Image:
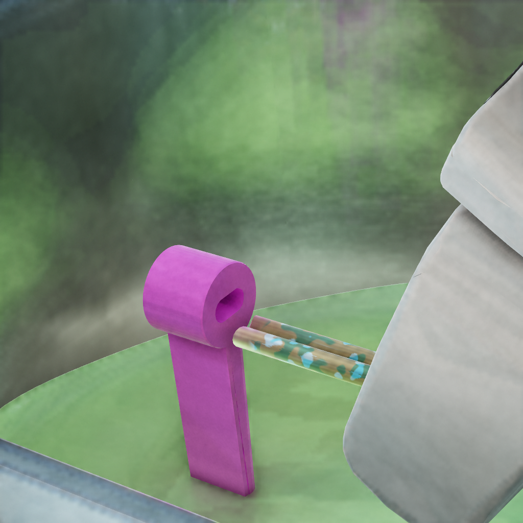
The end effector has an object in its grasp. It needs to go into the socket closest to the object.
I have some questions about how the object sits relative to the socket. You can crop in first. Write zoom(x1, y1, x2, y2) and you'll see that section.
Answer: zoom(210, 210, 420, 420)
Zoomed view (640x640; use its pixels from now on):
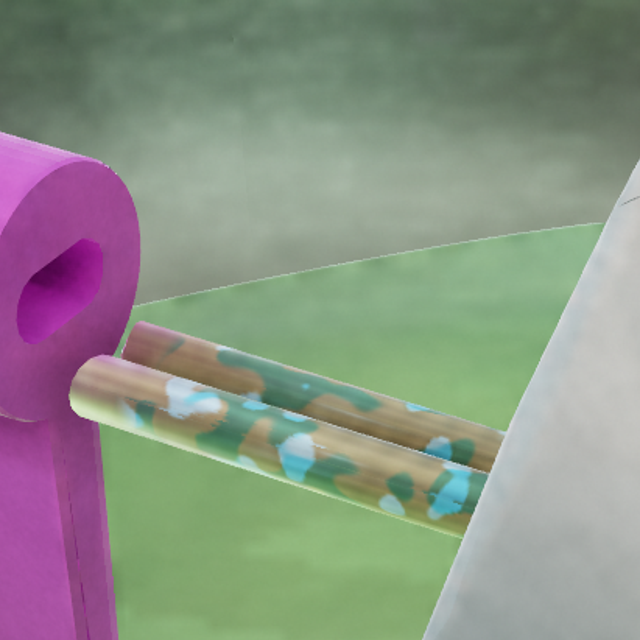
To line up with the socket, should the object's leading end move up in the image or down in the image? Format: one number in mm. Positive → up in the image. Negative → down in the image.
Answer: 6.1
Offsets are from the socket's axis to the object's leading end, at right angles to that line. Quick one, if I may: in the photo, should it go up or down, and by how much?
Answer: Up, 6.1 mm
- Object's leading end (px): (105, 366)
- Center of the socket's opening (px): (60, 291)
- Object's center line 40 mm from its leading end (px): (425, 466)
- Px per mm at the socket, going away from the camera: 5.4
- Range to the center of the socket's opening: 59.4 cm
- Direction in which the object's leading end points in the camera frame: [-0.80, -0.23, 0.56]
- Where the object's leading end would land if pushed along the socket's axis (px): (46, 348)
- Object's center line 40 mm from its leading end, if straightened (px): (426, 465)
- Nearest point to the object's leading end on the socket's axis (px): (119, 308)
